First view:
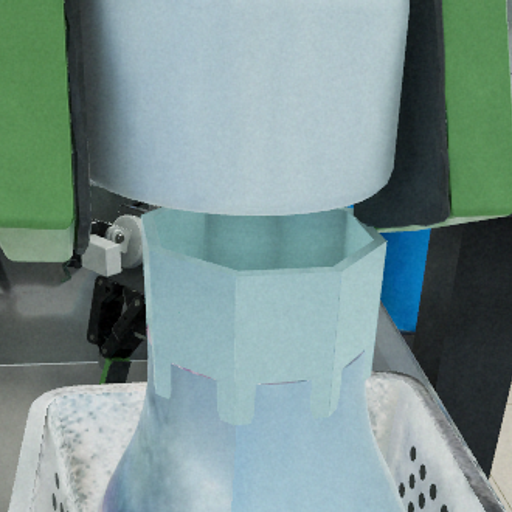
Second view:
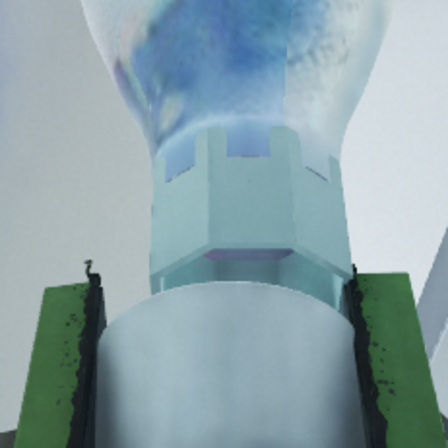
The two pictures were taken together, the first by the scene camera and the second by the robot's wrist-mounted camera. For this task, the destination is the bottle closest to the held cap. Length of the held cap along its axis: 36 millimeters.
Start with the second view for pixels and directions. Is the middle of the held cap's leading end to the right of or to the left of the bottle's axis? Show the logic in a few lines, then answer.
Leading end at [228, 346], bottle at [250, 298]
Gap along the axis ≈ 6.8 mm
Pushed straight on, it lands at [227, 298]
Its miss has a component of 23.0 px to the left
Scale that way ≈ 7.31 px/mm
Offset = 23.0 / 7.31 = 3.1 mm
=> left
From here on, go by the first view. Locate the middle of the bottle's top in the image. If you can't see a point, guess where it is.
[262, 227]
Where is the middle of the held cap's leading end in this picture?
[236, 170]
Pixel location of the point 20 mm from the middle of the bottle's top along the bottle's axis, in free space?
[267, 44]
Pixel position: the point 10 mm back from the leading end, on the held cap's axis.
[238, 76]
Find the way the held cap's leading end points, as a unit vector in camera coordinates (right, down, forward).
[-0.07, 0.86, 0.51]
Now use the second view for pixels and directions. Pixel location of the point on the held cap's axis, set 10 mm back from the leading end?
[230, 424]
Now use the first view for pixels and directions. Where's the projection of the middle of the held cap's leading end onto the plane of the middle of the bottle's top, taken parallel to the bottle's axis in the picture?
[235, 227]
